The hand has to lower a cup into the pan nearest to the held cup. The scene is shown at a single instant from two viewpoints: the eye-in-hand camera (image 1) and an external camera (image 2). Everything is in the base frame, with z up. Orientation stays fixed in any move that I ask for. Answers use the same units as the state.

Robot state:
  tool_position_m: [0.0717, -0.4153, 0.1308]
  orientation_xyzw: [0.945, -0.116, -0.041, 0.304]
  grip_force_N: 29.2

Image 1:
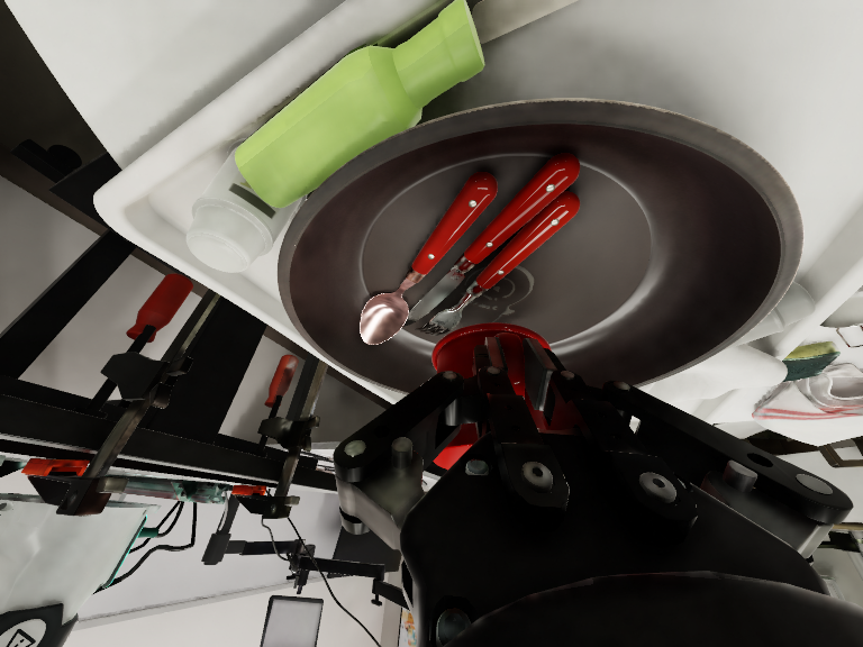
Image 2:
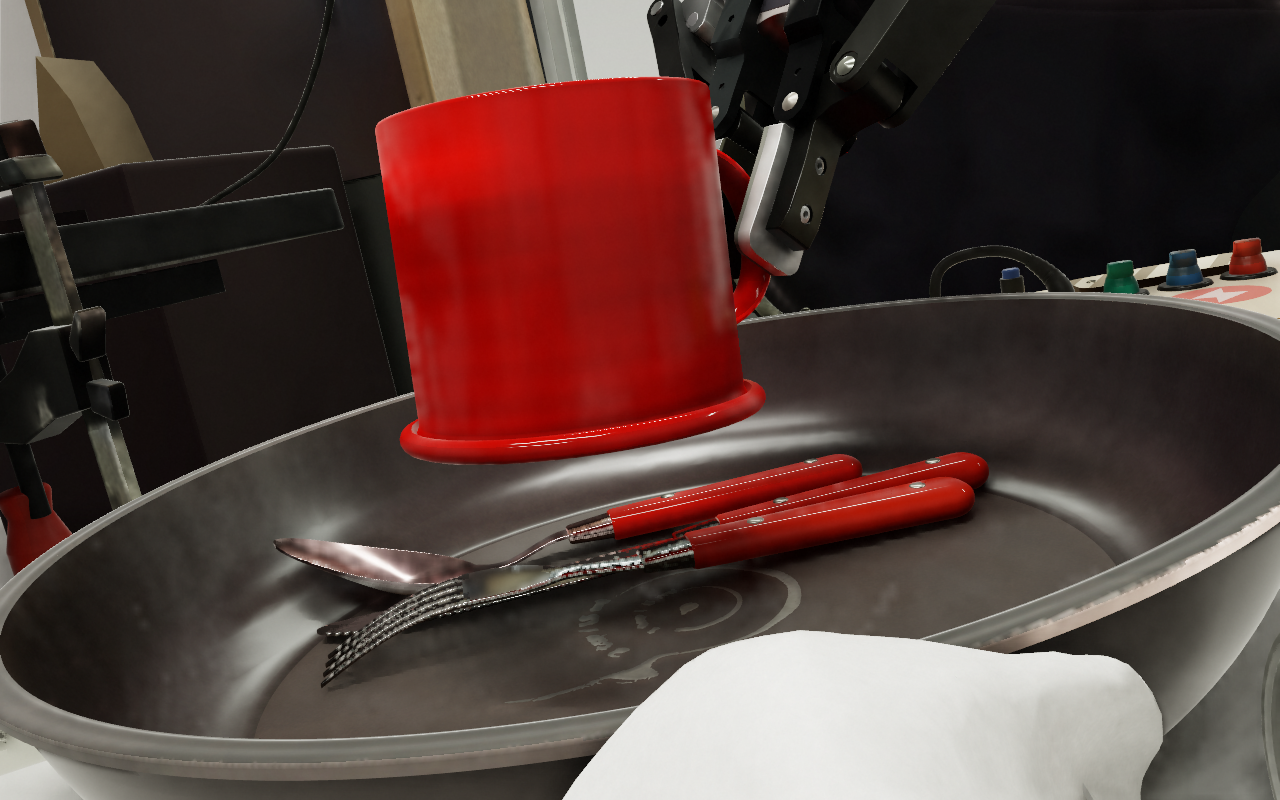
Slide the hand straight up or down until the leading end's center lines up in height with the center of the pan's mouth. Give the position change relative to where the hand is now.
[0.0000, 0.0000, -0.0054]
